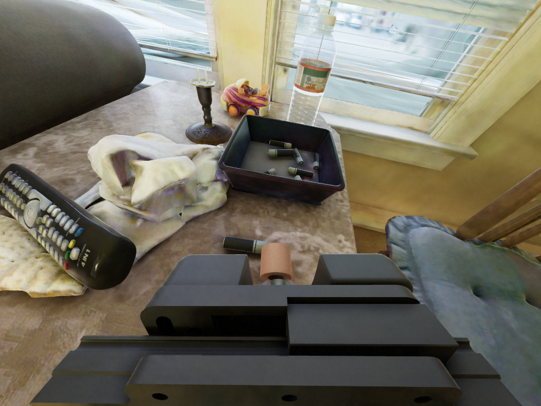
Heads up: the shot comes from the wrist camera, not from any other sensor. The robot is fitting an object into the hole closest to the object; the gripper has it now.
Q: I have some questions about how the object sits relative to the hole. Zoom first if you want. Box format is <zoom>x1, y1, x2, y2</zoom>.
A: <zoom>230, 240, 330, 340</zoom>
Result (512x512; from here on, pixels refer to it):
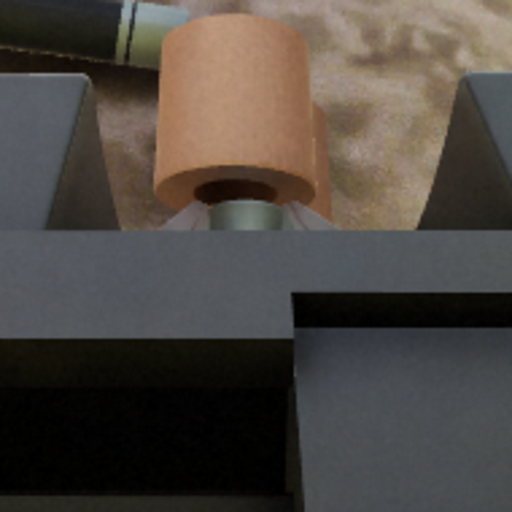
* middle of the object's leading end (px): (245, 205)
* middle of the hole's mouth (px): (235, 194)
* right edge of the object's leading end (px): (285, 205)
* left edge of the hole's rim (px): (192, 193)
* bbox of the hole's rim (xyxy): [192, 179, 278, 208]
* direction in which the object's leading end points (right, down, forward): [0.02, -0.76, 0.65]
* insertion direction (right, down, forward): [0.02, -0.75, 0.66]
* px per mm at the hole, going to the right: 5.5
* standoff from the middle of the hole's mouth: 2.4 mm
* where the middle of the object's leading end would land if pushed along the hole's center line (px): (245, 190)

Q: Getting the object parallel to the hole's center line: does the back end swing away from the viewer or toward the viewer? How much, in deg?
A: toward, 1°
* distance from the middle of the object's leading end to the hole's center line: 2.6 mm
